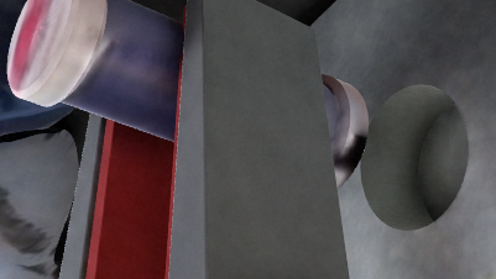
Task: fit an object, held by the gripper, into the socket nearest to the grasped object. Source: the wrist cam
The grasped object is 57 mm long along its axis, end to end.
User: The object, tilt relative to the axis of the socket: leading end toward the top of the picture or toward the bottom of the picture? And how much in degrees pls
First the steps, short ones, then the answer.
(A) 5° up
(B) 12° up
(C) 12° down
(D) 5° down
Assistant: Leading end at [326, 140]
50 mm back along its center line: [80, 68]
If it were straight, that would be at [70, 95]
The difference has a component of 28.1 px toward the top of the picture
At about 6.64 px/mm, that's 28.1 / 6.64 = 4.2 mm
Its back end leans asin(4.2 / 50) = 5° that way, so its leading end points toward the bottom of the picture
Final answer: D
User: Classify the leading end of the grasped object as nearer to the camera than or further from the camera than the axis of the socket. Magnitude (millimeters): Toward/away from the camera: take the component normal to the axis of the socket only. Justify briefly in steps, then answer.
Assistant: Leading end at [326, 140], socket at [410, 156]
Gap along the axis ≈ 12.6 mm
Pushed straight in, it lands at [379, 149]
Its miss has a component of 31.7 px further from the camera
Scale that way ≈ 3.78 px/mm
Offset = 31.7 / 3.78 = 8.4 mm
Final answer: 8.4 mm further
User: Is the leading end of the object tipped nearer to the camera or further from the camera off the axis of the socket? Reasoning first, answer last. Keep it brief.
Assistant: Leading end at [326, 140]
50 mm back along its center line: [80, 68]
If it were straight, that would be at [70, 95]
The difference has a component of 3.9 px nearer to the camera
At about 2.48 px/mm, that's 3.9 / 2.48 = 1.6 mm
Its back end leans asin(1.6 / 50) = 2° that way, so its leading end points further from the camera
Final answer: further
